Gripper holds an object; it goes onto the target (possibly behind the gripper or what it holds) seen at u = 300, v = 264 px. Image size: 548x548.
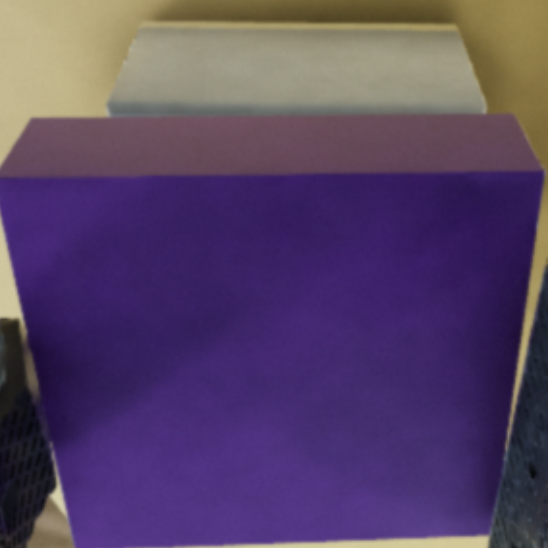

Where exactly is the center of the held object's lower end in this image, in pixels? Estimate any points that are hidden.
[283, 309]
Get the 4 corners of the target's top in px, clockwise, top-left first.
[104, 110], [487, 111], [454, 386], [146, 390]
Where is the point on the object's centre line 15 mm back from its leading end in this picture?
[281, 373]
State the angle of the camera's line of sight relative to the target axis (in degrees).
37 deg
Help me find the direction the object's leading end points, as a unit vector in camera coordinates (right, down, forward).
[-0.06, -0.51, 0.86]
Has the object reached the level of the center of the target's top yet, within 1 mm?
no
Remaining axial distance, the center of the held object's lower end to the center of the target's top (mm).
12.9 mm
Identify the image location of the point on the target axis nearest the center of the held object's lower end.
[299, 313]
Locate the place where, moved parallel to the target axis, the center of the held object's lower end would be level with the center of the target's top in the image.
[285, 260]
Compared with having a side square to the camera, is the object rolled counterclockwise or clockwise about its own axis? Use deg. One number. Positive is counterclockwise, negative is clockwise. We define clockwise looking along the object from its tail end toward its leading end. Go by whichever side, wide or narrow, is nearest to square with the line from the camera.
3
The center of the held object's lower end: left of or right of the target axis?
left
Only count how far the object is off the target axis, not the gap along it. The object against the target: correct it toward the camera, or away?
away
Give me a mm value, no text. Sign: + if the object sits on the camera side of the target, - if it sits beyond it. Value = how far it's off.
0.8
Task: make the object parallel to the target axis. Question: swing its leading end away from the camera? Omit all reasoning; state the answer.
no
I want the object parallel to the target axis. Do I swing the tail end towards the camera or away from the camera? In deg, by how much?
away, 3 deg
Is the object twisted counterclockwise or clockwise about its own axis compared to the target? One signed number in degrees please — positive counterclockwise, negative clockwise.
0
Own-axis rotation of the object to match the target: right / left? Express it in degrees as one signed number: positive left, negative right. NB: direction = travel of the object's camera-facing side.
0
